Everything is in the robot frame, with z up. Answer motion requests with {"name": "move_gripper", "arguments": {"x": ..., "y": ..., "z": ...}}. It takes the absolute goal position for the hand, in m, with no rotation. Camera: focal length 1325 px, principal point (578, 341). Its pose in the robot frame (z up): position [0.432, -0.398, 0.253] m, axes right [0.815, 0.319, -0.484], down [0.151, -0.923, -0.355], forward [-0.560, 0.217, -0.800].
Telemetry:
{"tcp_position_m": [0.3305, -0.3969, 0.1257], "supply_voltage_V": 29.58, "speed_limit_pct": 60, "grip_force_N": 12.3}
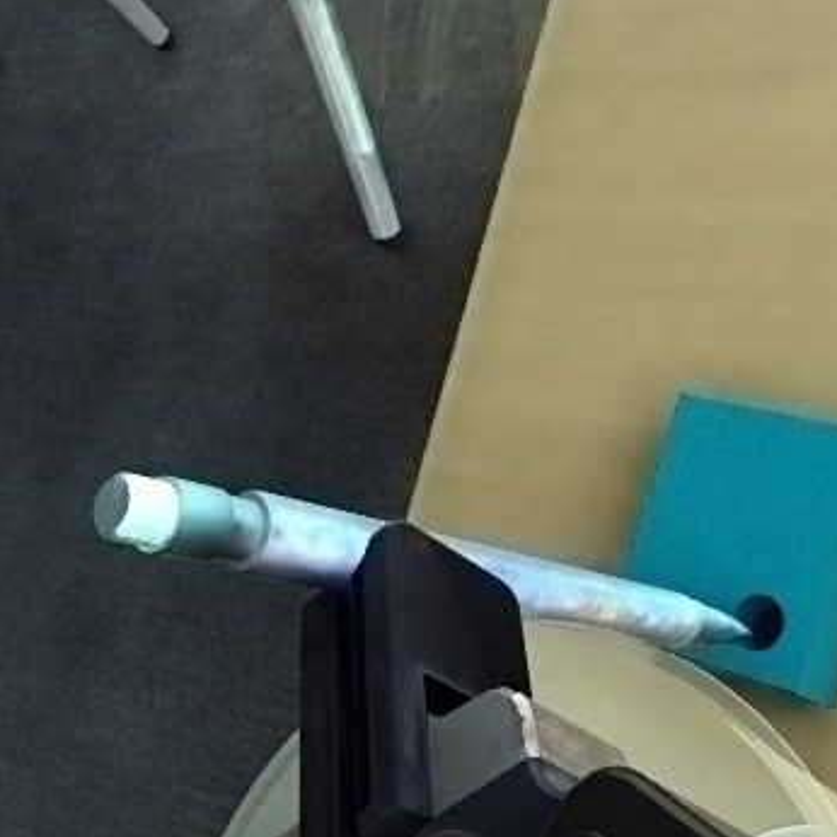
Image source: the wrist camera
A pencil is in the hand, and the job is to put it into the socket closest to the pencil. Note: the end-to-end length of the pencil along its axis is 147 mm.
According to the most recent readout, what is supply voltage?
29.58 V
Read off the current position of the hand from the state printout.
[0.3305, -0.3969, 0.1257]
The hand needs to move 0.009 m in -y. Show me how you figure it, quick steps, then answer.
Now at [0.3305, -0.3969, 0.1257]
Move by [0.0000, -0.0090, 0.0000]
x: 0.3305 + 0.0000 = 0.3305
y: -0.3969 - 0.0090 = -0.4059
z: 0.1257 + 0.0000 = 0.1257
So: {"name": "move_gripper", "arguments": {"x": 0.3305, "y": -0.4059, "z": 0.1257}}
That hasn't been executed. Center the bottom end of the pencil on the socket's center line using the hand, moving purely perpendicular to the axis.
{"name": "move_gripper", "arguments": {"x": 0.3302, "y": -0.3941, "z": 0.1257}}
